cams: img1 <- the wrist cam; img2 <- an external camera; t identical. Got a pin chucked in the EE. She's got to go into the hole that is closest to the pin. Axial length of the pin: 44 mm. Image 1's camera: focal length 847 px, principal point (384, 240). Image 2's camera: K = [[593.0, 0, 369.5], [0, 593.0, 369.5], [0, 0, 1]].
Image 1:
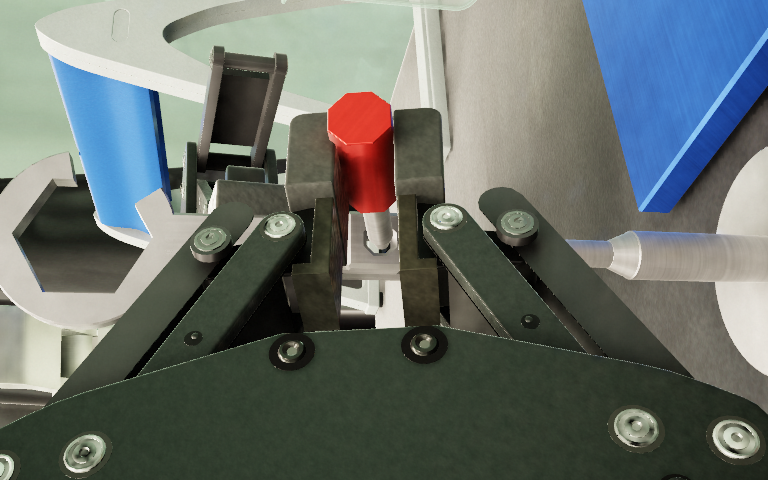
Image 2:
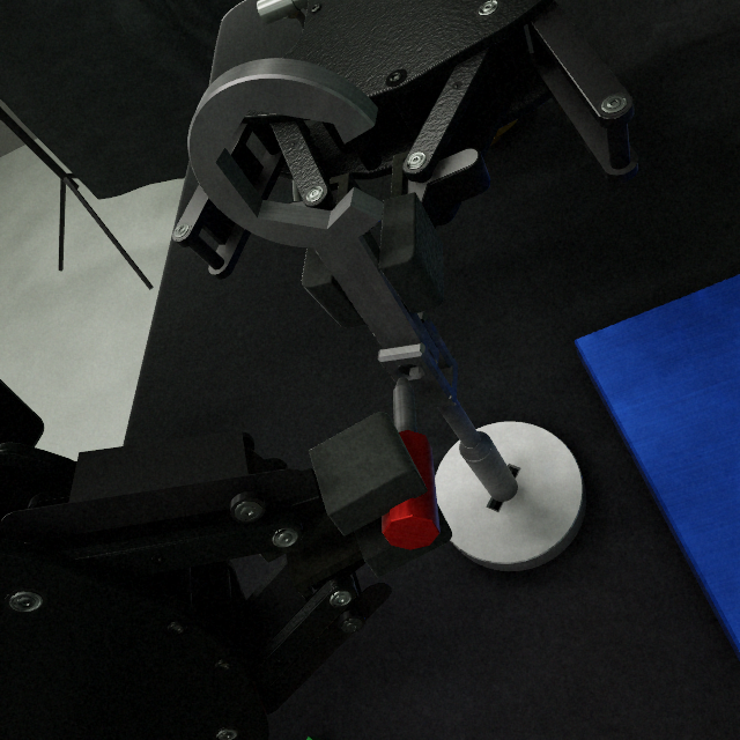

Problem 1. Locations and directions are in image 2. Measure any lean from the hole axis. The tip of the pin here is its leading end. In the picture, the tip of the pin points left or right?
left
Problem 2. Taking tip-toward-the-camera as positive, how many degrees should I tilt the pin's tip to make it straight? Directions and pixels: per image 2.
19.8 degrees
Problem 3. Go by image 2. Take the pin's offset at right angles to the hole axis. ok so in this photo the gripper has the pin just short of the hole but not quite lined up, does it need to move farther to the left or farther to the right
farther to the right
